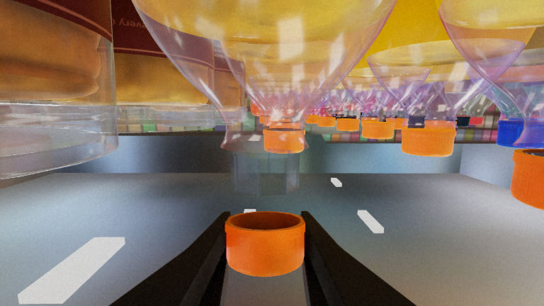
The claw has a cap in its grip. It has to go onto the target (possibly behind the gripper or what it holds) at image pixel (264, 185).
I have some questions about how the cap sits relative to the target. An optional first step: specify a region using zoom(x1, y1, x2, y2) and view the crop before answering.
zoom(220, 140, 370, 290)
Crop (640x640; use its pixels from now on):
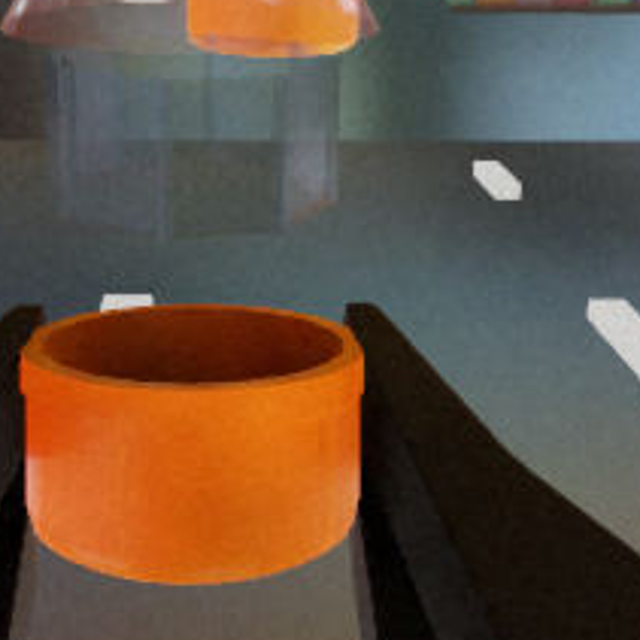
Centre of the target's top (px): (190, 193)
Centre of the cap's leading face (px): (193, 340)
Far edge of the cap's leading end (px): (193, 303)
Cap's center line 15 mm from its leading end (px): (193, 504)
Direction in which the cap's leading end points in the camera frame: [0.00, -1.00, 0.01]
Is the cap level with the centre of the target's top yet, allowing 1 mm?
No
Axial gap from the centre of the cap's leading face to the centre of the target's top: 14.0 mm
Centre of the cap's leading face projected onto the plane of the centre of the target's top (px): (194, 193)
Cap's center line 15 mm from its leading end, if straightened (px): (193, 491)
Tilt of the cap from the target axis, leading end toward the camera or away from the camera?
Away
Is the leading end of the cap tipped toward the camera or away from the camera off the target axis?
Away
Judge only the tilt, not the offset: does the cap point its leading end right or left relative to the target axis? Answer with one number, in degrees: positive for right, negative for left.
0
